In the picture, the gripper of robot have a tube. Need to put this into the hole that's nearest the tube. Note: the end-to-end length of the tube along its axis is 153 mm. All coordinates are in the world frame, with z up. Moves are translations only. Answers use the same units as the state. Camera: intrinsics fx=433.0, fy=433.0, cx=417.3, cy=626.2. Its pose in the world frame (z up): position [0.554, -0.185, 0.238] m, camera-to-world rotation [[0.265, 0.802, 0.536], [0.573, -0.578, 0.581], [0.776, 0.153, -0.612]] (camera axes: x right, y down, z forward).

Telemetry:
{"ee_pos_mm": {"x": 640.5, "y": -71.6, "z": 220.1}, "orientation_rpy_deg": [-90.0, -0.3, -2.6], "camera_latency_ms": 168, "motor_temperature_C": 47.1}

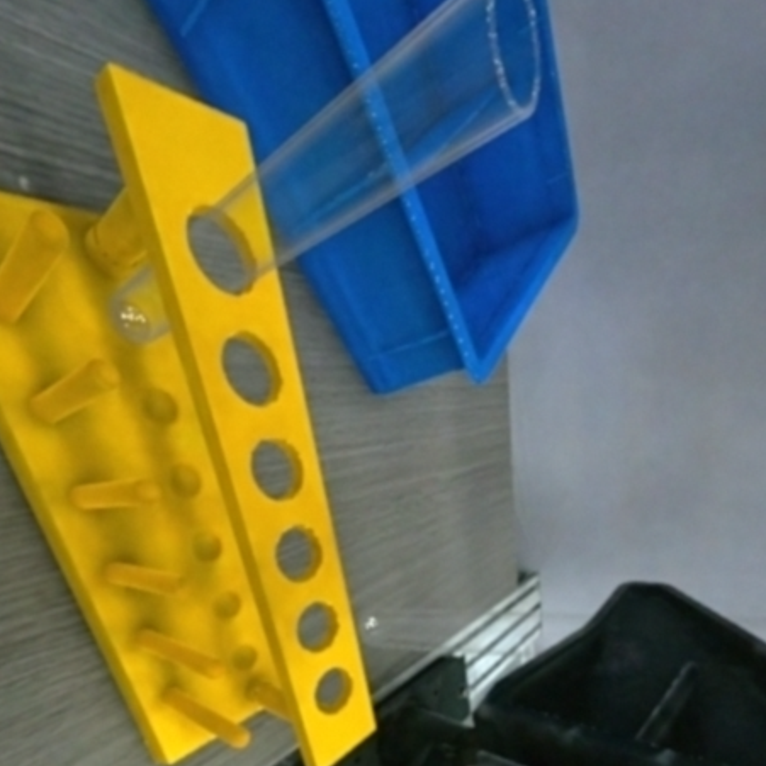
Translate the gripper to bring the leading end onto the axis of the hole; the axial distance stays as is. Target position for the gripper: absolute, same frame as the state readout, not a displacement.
{"x": 642.7, "y": -75.3, "z": 220.1}
